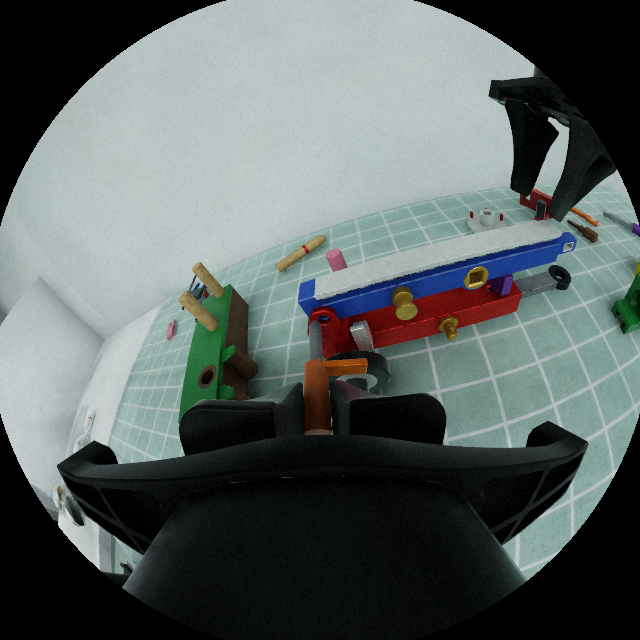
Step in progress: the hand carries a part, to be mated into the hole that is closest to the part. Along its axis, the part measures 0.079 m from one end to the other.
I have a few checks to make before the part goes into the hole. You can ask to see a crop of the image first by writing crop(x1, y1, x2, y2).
crop(270, 290, 370, 390)
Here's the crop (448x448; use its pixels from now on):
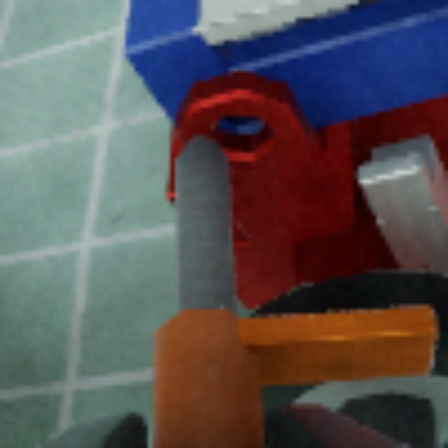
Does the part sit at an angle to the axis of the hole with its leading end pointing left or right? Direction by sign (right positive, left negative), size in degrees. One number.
-3
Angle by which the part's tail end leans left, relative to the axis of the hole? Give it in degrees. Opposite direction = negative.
-3
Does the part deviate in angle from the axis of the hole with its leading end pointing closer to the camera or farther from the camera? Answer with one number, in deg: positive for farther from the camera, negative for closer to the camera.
8
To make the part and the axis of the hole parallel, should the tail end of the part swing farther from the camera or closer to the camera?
Farther
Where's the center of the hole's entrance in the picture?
[240, 138]
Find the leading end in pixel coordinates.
[202, 145]
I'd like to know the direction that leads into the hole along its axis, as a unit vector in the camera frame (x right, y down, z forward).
[0.03, -0.76, 0.65]
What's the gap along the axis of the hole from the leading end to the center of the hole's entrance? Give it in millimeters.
1.5 mm
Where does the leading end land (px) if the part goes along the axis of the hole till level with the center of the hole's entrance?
[202, 138]
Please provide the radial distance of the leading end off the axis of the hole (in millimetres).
5.9 mm
